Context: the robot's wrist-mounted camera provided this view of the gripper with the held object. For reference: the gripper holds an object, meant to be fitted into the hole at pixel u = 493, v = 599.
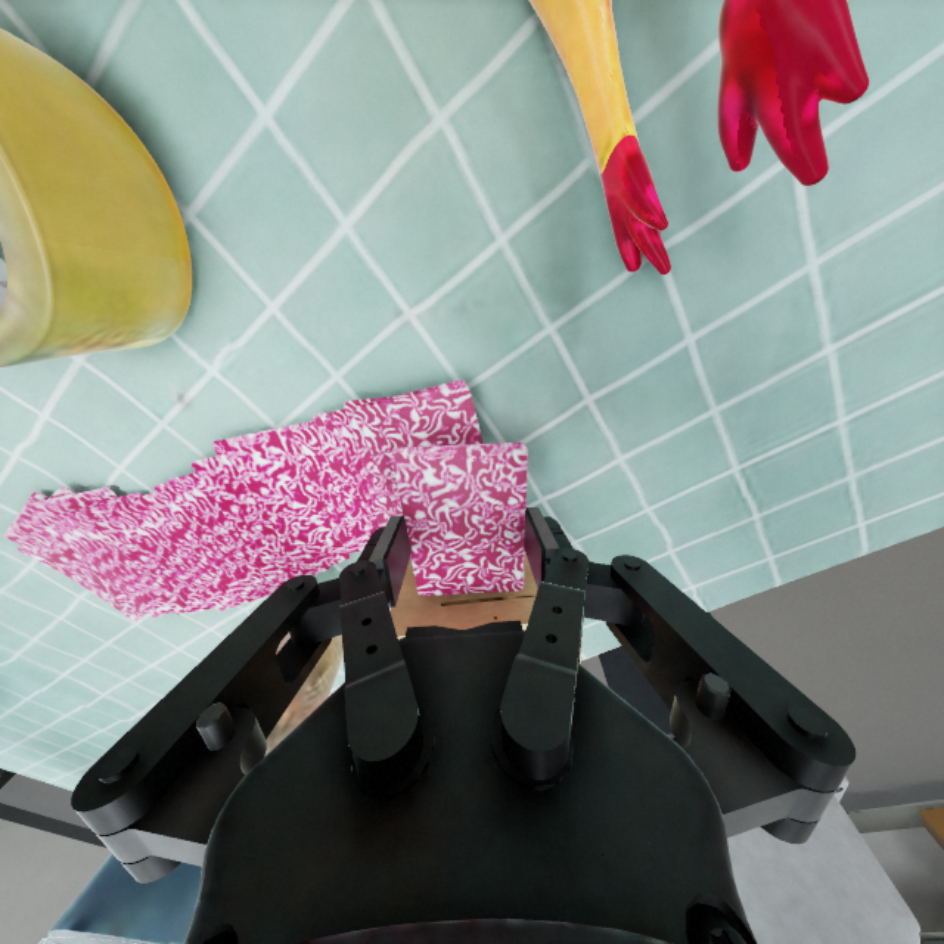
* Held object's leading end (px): [470, 593]
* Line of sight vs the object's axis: 41 degrees
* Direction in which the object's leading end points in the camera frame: [0.06, 0.88, 0.47]
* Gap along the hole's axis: 3.0 mm
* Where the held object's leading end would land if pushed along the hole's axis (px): [471, 597]
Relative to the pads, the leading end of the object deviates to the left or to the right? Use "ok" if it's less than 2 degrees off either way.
ok
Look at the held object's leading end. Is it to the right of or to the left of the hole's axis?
Left
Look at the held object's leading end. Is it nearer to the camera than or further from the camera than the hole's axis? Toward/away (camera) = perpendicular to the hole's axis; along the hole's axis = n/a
Further
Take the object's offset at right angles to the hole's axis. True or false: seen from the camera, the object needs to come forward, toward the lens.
True
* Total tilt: 4 degrees
